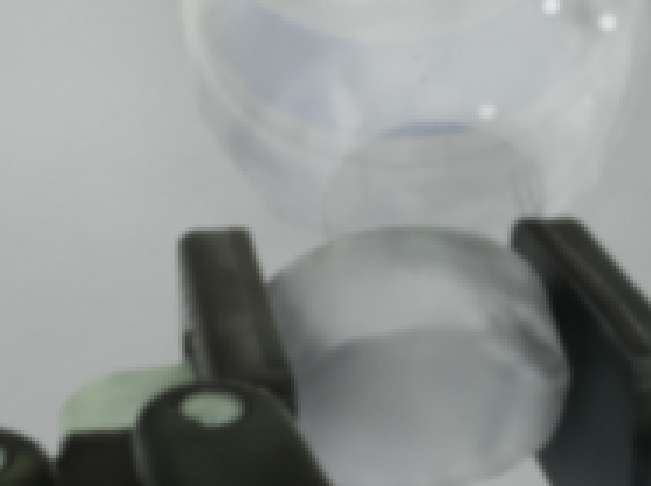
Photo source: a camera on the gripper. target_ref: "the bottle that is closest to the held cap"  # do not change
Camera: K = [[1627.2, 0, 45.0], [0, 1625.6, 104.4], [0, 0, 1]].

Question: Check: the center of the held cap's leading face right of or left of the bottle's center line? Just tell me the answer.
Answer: left
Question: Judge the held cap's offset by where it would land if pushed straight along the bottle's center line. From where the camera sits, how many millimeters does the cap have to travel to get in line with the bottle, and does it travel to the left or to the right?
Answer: 5.2 mm, to the right
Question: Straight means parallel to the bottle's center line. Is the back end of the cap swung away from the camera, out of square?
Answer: Yes
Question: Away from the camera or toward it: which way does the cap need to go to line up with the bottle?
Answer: away
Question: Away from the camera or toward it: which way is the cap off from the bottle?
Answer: toward
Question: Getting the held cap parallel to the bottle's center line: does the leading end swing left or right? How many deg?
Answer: 6° right
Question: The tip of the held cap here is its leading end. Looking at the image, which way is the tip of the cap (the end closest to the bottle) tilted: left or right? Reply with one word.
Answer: left
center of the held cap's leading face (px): [391, 318]
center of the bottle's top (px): [438, 261]
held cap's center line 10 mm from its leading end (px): [409, 402]
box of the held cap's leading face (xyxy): [241, 219, 544, 404]
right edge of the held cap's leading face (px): [544, 295]
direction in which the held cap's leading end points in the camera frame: [-0.02, -0.71, 0.71]
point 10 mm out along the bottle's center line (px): [445, 323]
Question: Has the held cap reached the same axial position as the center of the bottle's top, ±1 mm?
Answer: no
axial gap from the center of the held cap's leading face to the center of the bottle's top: 16.9 mm
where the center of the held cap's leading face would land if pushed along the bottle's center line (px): [383, 212]
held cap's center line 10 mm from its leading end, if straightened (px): [397, 389]
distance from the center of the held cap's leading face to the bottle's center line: 9.0 mm
